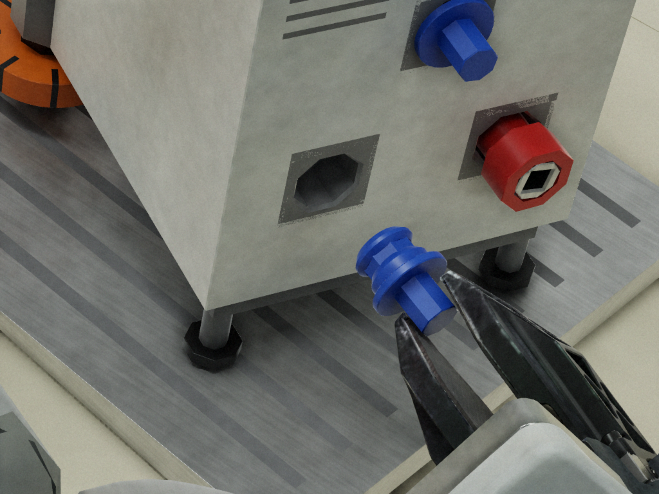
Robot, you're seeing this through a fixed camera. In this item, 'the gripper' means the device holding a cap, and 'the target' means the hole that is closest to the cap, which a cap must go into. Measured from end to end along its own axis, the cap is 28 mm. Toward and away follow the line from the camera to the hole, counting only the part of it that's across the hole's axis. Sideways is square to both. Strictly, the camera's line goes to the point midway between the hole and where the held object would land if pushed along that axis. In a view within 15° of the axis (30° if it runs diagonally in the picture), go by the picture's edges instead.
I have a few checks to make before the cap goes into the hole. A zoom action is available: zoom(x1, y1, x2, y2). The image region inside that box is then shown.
zoom(240, 70, 510, 340)
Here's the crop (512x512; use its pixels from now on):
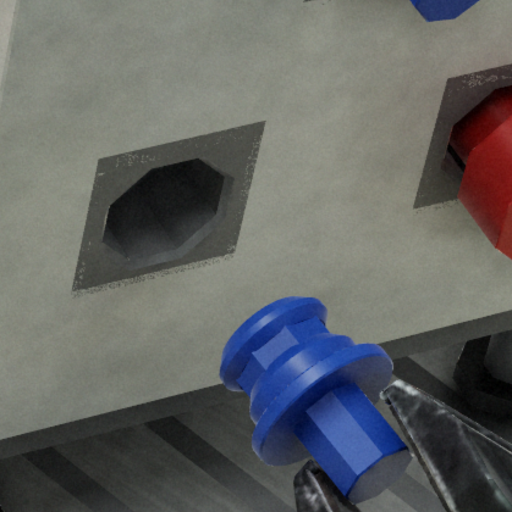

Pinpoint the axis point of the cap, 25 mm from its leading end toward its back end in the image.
(367, 461)

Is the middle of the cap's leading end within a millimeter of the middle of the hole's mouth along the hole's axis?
no

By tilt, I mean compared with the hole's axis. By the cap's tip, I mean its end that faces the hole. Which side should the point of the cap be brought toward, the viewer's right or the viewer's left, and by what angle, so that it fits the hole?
The viewer's right, 5°

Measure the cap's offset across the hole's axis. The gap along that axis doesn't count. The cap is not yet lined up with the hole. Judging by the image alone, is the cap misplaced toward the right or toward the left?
Toward the right

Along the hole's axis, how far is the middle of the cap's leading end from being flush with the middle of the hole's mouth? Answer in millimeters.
28.9 mm

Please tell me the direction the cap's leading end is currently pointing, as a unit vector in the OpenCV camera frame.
[-0.57, -0.72, 0.39]

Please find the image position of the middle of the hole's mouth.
(166, 212)

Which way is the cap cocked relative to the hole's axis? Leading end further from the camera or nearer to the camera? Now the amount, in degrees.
nearer, 12 degrees

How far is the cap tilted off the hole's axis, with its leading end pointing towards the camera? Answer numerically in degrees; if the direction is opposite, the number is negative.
12

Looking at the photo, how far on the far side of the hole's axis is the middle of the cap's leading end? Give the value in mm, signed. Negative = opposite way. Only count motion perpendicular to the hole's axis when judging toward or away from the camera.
-2.8

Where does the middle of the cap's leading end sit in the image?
(263, 331)

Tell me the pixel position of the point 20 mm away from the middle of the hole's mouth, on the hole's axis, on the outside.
(228, 306)

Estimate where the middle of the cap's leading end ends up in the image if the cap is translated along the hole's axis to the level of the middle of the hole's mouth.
(172, 194)
